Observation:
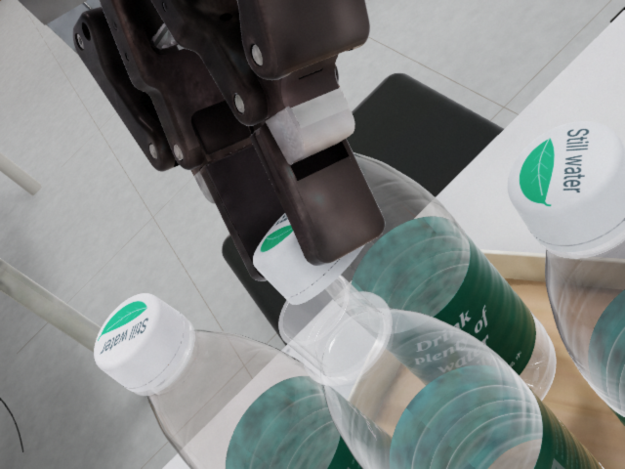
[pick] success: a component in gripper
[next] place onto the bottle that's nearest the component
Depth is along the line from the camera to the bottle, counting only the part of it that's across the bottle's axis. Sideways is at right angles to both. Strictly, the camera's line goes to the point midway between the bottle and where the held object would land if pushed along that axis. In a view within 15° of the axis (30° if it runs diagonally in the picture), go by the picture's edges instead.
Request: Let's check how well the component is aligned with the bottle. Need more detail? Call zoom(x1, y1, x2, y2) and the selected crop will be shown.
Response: zoom(210, 160, 500, 450)
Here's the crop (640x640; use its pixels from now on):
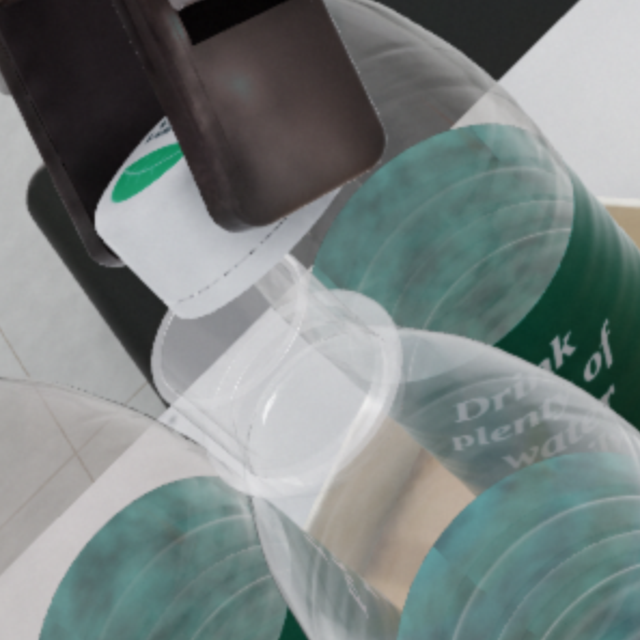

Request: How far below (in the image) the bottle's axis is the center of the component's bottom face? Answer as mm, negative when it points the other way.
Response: -13.4

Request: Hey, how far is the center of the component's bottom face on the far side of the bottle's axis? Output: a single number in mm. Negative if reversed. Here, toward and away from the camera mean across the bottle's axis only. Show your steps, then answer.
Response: Leading end at [267, 222], bottle at [227, 326]
Gap along the axis ≈ 11.0 mm
Pushed straight on, it lands at [316, 269]
Its miss has a component of 26.8 px towards the camera
Scale that way ≈ 4.89 px/mm
Offset = 26.8 / 4.89 = 5.5 mm
Final answer: -5.5

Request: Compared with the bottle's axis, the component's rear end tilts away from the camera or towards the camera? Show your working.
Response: If it were straight, the component would be seen about 52° from end-on
It's seen about 75° from end-on
Its rear end leans 75 - 52 = 23° away from the camera, so its leading end points towards the camera
Final answer: away
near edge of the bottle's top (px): [272, 371]
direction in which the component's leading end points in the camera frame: [0.70, 0.68, 0.22]
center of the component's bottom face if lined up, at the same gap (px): [177, 281]
